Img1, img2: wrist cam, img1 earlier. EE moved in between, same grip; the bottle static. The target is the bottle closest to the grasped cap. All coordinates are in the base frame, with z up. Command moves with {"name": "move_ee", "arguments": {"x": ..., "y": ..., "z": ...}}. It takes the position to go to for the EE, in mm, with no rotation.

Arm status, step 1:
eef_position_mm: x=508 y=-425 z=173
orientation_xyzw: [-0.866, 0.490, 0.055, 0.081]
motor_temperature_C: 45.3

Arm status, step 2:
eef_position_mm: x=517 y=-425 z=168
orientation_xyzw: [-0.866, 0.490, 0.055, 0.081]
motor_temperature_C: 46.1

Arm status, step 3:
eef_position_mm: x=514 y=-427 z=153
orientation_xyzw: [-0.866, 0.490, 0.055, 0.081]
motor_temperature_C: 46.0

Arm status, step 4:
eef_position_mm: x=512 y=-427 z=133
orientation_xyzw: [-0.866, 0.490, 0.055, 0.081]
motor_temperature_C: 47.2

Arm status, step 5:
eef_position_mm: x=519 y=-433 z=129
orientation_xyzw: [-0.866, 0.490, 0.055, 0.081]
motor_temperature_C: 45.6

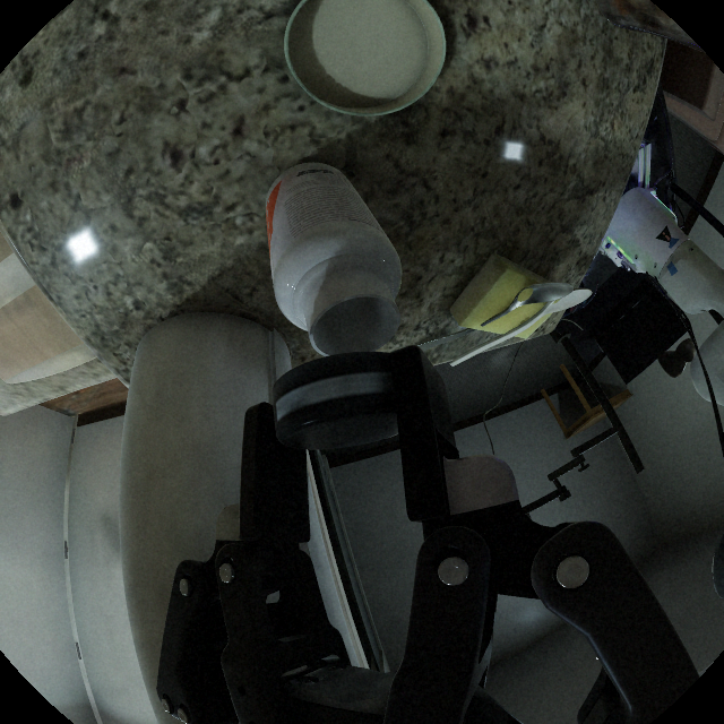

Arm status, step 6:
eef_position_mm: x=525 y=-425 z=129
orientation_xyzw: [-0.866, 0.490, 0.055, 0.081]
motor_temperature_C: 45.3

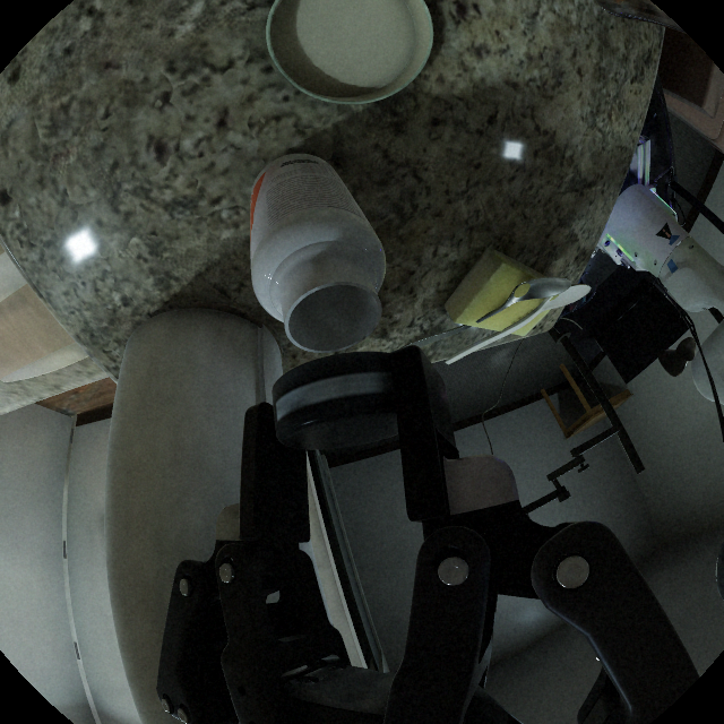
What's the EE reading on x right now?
525 mm
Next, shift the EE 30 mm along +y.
{"name": "move_ee", "arguments": {"x": 525, "y": -395, "z": 129}}
